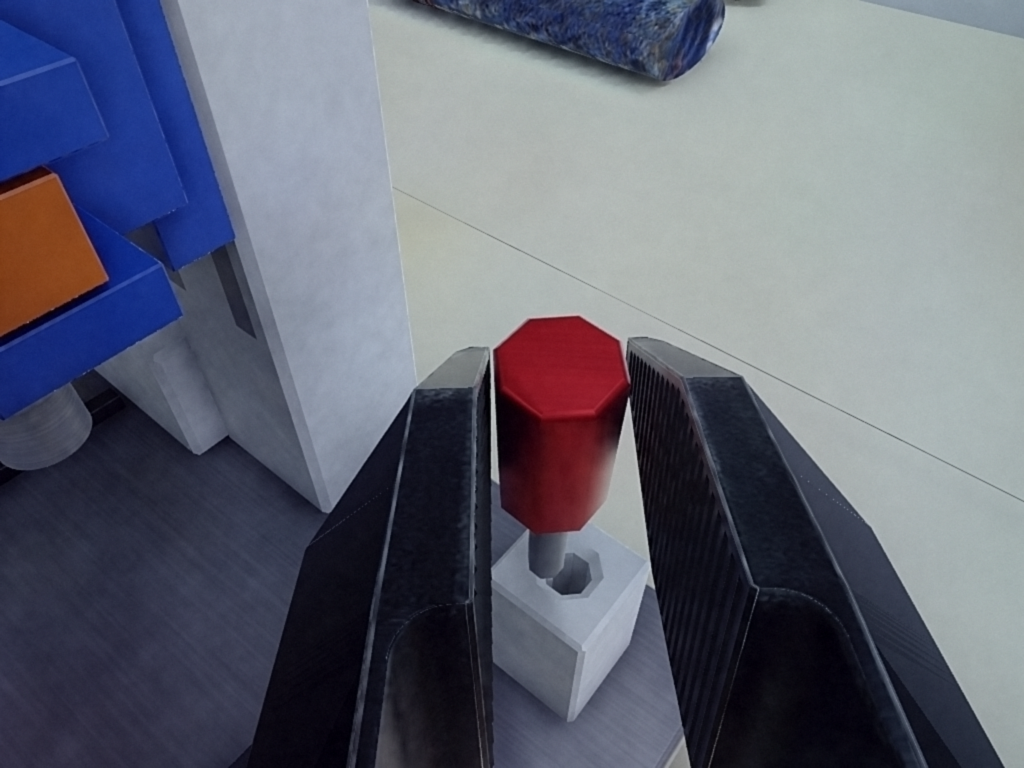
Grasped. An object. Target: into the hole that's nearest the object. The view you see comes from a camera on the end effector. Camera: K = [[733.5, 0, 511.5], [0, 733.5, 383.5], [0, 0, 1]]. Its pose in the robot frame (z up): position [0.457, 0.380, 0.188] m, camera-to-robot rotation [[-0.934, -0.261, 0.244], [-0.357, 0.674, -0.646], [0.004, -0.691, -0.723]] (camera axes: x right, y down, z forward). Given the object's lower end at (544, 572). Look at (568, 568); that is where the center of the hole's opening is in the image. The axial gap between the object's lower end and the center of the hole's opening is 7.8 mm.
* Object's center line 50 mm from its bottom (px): (556, 424)
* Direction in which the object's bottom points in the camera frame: [0.01, 0.58, 0.81]
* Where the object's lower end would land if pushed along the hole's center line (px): (543, 593)
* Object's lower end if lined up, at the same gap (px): (570, 546)
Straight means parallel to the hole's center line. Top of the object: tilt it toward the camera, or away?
Away
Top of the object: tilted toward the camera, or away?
Toward
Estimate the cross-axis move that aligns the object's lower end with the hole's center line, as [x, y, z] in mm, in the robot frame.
[-2.8, -6.7, 0.0]
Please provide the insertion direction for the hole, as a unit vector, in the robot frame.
[0.00, 0.00, -1.00]
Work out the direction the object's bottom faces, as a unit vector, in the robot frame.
[0.04, -0.14, -0.99]
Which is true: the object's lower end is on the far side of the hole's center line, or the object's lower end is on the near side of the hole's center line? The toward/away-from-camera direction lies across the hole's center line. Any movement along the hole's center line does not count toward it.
Near side
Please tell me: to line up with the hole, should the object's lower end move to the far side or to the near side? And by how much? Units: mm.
Far side, 6 mm
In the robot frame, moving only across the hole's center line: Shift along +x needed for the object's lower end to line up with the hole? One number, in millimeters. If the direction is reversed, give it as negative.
-3
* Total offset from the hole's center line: 7 mm
